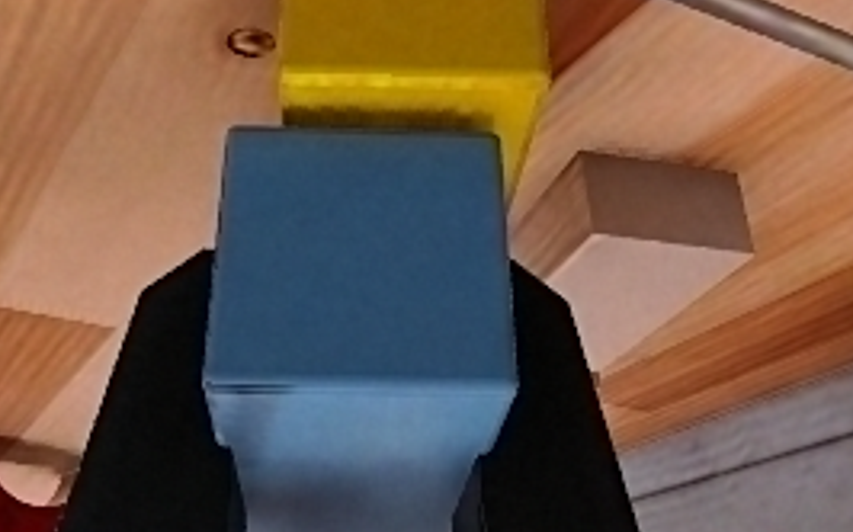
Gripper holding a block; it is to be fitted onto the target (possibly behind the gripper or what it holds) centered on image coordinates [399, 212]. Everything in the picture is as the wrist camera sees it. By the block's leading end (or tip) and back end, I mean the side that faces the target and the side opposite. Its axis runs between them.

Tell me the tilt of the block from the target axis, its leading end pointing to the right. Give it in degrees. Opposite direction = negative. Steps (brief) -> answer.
Leading end at (355, 257)
20 mm back along its center line: (353, 411)
If it were straight, that would be at (352, 414)
The difference has a component of 1.1 px to the right
At about 8.56 px/mm, that's 1.1 / 8.56 = 0.1 mm
Its back end leans asin(0.1 / 20) = 0° that way
Answer: 0
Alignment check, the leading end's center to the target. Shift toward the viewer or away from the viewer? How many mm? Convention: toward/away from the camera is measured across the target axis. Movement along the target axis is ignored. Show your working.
Leading end at (355, 257), target at (399, 212)
Gap along the axis ≈ 3.8 mm
Pushed straight on, it lands at (355, 229)
Its miss has a component of 17.9 px away from the viewer
Scale that way ≈ 3.53 px/mm
Offset = 17.9 / 3.53 = 5.1 mm
Answer: 5.1 mm toward
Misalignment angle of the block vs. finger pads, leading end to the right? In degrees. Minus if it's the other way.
0
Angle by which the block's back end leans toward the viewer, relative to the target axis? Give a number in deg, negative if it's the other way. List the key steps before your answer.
Leading end at (355, 257)
20 mm back along its center line: (353, 411)
If it were straight, that would be at (352, 414)
The difference has a component of 2.3 px toward the viewer
At about 2.57 px/mm, that's 2.3 / 2.57 = 0.9 mm
Its back end leans asin(0.9 / 20) = 3° that way, so its leading end points away from the viewer
Answer: 3
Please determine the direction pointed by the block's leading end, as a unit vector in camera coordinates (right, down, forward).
[0.01, -0.80, 0.60]
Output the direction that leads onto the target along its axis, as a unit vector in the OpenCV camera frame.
[0.02, -0.83, 0.56]
